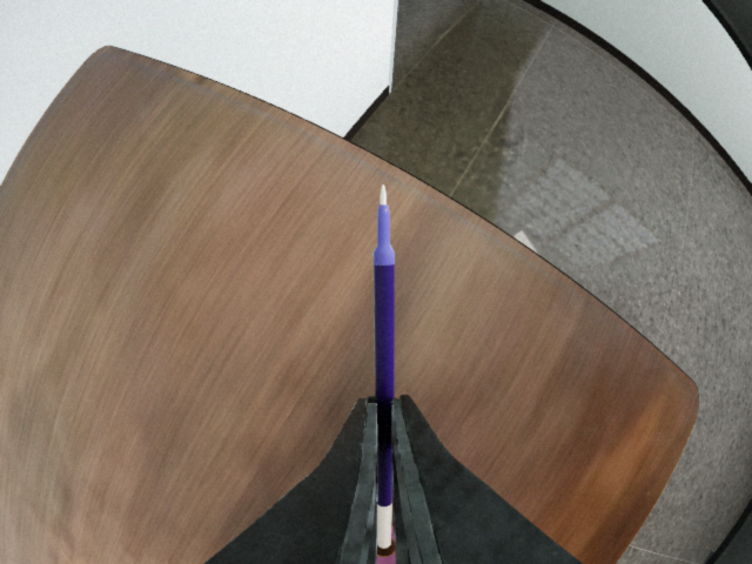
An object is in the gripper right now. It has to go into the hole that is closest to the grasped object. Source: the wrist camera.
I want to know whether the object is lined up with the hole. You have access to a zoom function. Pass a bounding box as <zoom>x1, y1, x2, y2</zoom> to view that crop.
<zoom>320, 444, 440, 564</zoom>
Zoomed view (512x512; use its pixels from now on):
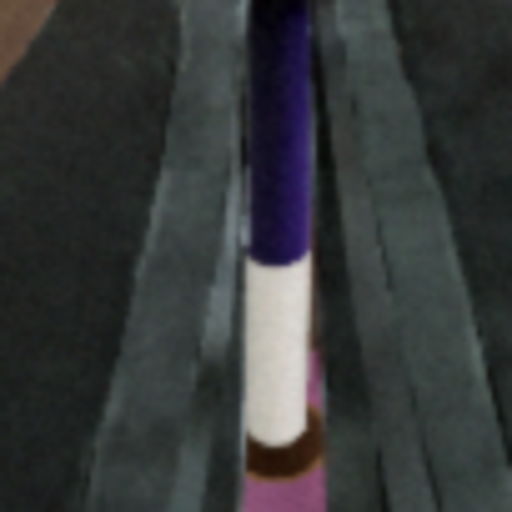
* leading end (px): (275, 422)
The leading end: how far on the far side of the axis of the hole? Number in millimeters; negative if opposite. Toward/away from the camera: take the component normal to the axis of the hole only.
+0.2
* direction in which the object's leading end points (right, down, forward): [0.01, 0.99, 0.17]
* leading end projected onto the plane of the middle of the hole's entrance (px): (275, 436)
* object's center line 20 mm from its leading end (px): (276, 290)
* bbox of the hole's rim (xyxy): [226, 399, 324, 478]
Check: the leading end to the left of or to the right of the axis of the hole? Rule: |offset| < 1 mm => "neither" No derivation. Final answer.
neither
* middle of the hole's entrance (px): (275, 438)
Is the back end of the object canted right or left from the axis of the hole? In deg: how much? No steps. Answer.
0.2° right
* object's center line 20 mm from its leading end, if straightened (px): (275, 317)
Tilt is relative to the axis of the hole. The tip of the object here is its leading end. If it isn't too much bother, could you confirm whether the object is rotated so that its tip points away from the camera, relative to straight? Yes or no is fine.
No
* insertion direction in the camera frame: [0.02, 0.95, 0.31]
